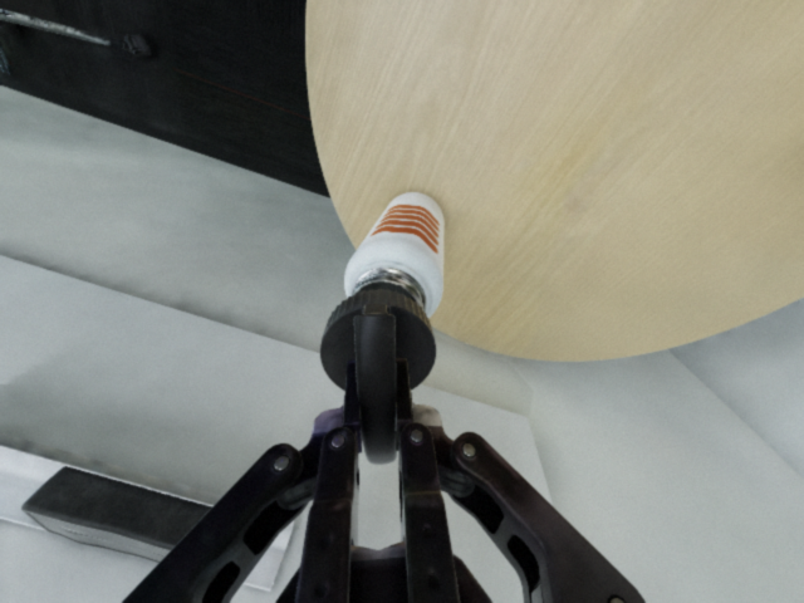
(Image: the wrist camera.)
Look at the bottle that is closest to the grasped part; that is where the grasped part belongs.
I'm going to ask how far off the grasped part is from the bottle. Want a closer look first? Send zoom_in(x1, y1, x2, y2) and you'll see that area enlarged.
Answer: zoom_in(220, 160, 500, 440)
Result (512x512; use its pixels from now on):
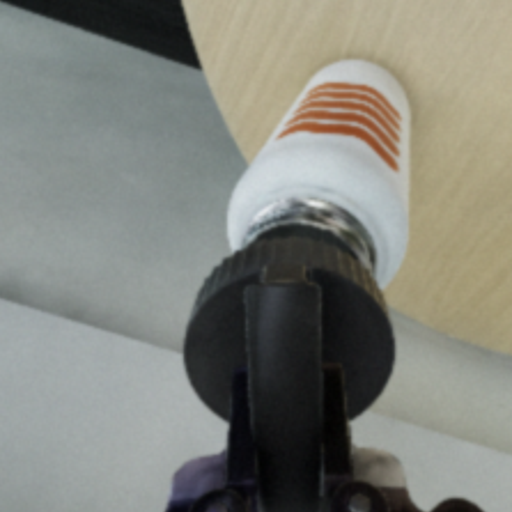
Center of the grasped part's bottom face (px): (291, 324)
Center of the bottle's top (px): (302, 278)
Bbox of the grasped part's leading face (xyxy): [193, 235, 386, 399]
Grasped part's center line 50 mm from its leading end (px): (290, 428)
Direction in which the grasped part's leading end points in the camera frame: [-0.07, -0.44, 0.90]
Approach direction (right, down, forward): [0.13, -0.54, 0.83]
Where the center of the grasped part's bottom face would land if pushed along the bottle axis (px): (310, 262)
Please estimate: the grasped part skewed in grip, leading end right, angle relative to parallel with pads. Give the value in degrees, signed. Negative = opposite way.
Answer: 0.5
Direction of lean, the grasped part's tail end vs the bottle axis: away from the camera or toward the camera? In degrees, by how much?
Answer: Toward, 10.3°
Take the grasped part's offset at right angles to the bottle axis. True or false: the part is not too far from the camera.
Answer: True
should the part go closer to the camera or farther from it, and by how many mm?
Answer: farther from the camera, 9.5 mm
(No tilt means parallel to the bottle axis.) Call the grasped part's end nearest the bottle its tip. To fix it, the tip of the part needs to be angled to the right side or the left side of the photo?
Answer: It needs to be angled to the right side.
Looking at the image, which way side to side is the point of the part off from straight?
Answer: Left
